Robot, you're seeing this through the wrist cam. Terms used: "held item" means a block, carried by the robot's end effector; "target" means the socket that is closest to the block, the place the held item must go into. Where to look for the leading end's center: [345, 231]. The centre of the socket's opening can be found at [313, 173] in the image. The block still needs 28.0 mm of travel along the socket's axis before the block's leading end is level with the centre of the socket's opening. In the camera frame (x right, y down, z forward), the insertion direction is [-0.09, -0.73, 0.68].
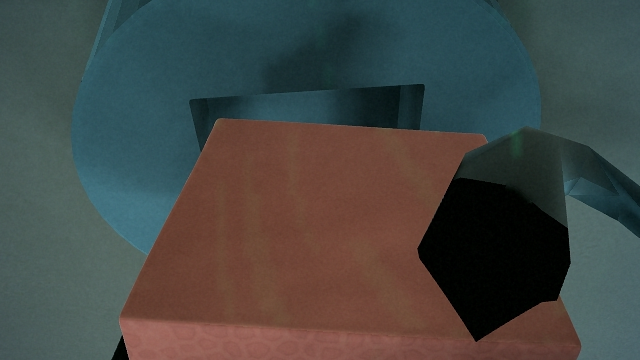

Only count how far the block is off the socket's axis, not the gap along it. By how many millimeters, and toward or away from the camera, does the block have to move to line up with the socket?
7.2 mm away from the camera.
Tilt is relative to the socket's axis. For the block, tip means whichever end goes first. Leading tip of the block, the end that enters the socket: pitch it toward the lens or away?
Toward the lens
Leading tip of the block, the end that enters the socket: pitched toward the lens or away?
Away
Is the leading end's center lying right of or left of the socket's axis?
Right
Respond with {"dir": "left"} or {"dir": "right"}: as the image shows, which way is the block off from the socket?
{"dir": "right"}
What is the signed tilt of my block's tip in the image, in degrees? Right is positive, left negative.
7°
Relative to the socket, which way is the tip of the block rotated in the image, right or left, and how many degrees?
Right, 7 degrees
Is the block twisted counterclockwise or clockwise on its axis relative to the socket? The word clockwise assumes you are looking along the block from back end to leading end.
Clockwise
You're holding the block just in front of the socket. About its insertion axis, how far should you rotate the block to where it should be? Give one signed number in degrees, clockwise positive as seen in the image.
-3°
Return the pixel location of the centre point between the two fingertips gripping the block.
[345, 242]
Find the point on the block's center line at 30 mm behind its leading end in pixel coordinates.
[342, 321]
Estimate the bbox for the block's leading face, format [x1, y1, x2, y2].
[215, 116, 490, 322]
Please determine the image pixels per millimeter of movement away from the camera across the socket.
2.3
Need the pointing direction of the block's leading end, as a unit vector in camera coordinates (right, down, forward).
[0.06, -0.54, 0.84]
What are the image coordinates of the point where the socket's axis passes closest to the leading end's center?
[321, 250]
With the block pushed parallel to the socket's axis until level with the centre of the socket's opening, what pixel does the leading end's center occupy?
[333, 153]
